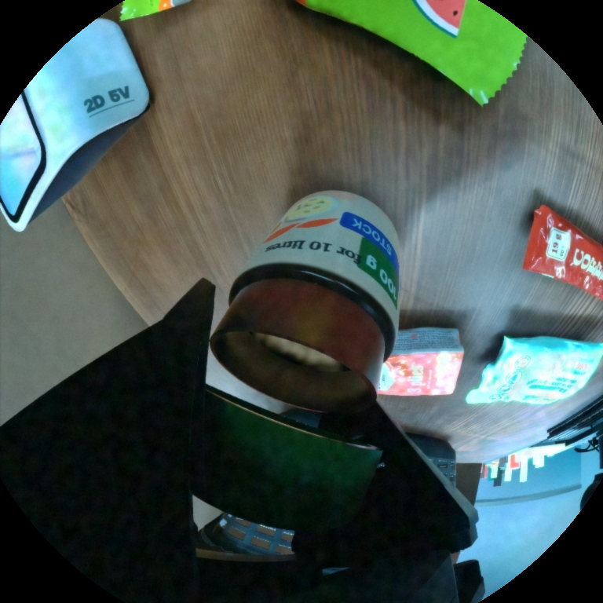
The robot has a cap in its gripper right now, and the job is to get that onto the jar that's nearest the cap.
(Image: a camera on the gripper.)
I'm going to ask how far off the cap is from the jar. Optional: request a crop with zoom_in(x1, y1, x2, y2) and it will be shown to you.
zoom_in(160, 230, 490, 560)
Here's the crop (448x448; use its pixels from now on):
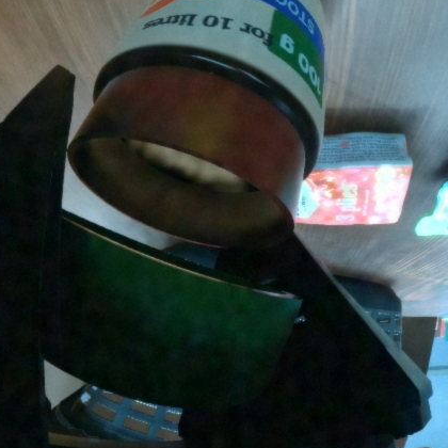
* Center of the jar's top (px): [174, 206]
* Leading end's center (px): [155, 251]
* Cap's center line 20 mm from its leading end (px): [123, 328]
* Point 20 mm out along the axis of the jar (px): [145, 280]
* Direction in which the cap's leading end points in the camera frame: [0.34, -0.83, 0.43]
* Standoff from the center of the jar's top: 13.0 mm
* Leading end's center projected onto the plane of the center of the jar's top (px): [174, 202]
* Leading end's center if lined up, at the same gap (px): [155, 253]
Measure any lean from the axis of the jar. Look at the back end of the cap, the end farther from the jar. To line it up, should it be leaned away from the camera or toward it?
Toward it
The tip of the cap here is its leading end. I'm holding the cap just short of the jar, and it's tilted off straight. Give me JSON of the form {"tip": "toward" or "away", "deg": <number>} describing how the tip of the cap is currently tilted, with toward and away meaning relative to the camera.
{"tip": "toward", "deg": 13}
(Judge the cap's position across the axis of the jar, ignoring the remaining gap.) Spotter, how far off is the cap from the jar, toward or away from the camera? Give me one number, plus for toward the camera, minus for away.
+2.9 mm
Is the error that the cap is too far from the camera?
No
